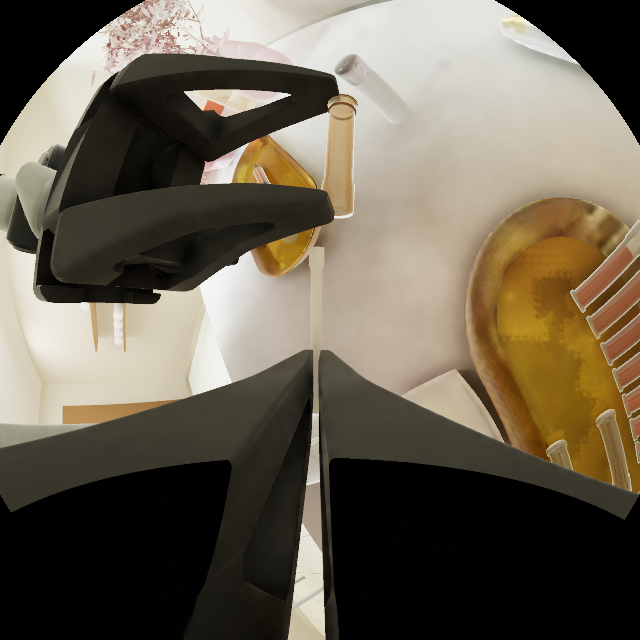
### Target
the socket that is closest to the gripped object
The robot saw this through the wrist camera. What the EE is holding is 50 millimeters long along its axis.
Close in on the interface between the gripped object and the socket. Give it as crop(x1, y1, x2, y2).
crop(230, 150, 440, 360)
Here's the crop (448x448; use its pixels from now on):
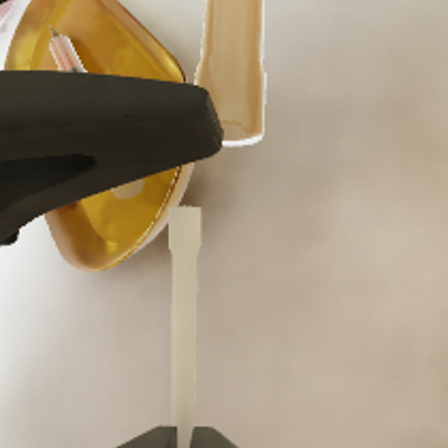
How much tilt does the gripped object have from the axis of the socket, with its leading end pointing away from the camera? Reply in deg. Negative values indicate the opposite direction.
-10
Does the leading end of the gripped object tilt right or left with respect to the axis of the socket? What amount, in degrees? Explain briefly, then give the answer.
Leading end at (185, 206)
30 mm back along its center line: (183, 434)
If it were straight, that would be at (178, 446)
The difference has a component of 3.2 px right
At about 7.67 px/mm, that's 3.2 / 7.67 = 0.4 mm
Its tail end leans asin(0.4 / 30) = 1° that way, so its leading end points left
Final answer: left, 1°
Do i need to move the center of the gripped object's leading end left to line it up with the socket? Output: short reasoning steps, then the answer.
Leading end at (185, 206), socket at (227, 132)
Gap along the axis ≈ 9.9 mm
Pushed straight in, it lands at (187, 131)
Its miss has a component of 39.8 px left
Scale that way ≈ 7.91 px/mm
Offset = 39.8 / 7.91 = 5.0 mm
Final answer: no
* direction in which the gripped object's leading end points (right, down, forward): [0.01, -0.97, -0.25]
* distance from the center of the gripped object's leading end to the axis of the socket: 5.0 mm
